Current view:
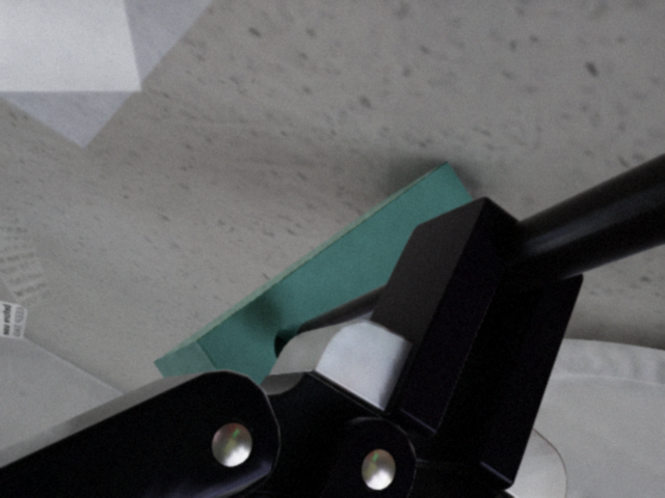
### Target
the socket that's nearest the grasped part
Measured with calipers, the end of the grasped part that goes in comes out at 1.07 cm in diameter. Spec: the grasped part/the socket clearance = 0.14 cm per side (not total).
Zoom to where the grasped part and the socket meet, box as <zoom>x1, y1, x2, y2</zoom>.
<zoom>240, 300, 370, 430</zoom>
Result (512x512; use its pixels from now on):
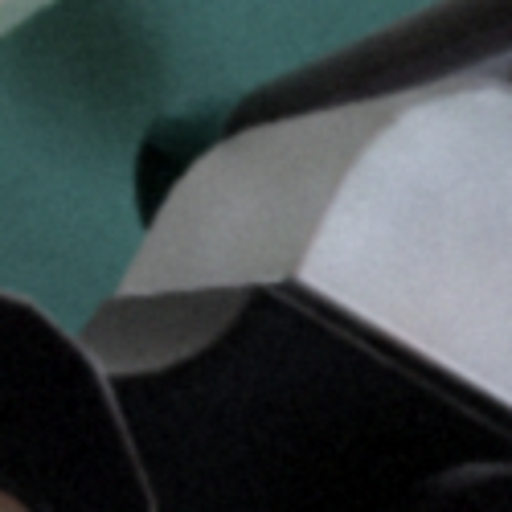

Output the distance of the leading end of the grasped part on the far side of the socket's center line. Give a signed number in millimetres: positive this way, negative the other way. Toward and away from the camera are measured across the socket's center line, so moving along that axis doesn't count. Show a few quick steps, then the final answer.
Leading end at (283, 170), socket at (228, 188)
Gap along the axis ≈ 11.1 mm
Pushed straight in, it lands at (199, 200)
Its miss has a component of 31.9 px to the near side
Scale that way ≈ 13.67 px/mm
Offset = 31.9 / 13.67 = 2.3 mm
Answer: -2.3
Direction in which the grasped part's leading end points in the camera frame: [-0.49, 0.30, 0.82]
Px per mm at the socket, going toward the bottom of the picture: 15.6
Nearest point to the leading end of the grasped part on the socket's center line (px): (313, 158)
